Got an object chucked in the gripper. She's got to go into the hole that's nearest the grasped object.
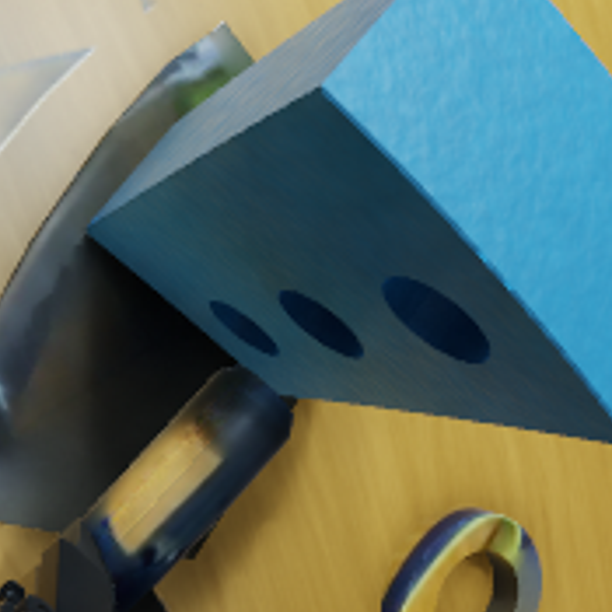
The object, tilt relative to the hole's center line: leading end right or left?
right
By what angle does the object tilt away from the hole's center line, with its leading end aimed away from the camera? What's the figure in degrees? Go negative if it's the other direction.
-3
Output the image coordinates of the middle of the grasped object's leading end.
(265,391)
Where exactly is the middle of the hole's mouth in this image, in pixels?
(320,324)
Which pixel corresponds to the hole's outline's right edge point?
(362,357)
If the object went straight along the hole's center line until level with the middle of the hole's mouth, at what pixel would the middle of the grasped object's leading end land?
(319,320)
